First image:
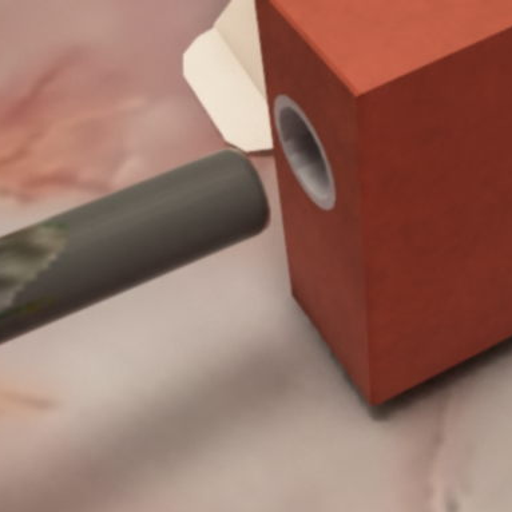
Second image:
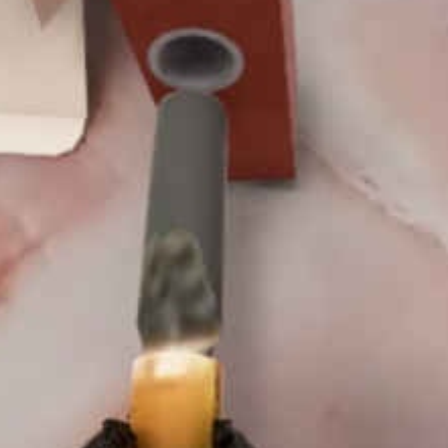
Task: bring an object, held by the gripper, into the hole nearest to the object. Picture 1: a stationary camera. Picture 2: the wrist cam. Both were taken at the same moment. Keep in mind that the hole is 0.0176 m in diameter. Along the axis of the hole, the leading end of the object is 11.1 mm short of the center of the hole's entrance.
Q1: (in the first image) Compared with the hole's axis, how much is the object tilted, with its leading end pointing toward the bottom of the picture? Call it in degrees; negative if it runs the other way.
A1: +2

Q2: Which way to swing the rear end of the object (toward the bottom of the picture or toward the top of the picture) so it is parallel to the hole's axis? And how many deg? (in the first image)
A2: down, 2°

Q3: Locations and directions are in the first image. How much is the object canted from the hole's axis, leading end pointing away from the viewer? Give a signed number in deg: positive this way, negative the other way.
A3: +7

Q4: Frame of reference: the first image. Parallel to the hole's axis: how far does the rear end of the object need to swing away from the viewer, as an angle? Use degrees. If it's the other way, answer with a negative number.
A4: +7

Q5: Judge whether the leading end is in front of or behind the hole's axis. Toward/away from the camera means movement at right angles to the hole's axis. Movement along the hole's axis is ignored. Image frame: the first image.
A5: behind

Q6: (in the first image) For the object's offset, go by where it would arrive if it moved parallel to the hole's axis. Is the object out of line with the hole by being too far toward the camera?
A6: No
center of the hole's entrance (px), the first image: [303, 153]
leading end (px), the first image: [248, 189]
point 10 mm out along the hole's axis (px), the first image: [253, 175]
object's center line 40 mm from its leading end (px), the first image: [38, 274]
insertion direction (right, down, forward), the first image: [0.88, -0.42, 0.21]
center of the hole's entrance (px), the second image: [195, 62]
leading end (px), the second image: [191, 113]
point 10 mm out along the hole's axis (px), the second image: [192, 100]
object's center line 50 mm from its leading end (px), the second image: [179, 320]
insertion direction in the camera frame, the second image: [0.06, -0.93, 0.35]
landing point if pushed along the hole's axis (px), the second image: [195, 73]
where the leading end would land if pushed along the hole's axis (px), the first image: [302, 164]

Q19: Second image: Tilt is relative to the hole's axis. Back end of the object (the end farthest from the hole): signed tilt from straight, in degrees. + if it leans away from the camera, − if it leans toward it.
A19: -7°

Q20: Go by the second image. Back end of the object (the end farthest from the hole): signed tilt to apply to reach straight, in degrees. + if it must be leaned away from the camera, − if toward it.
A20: 7°
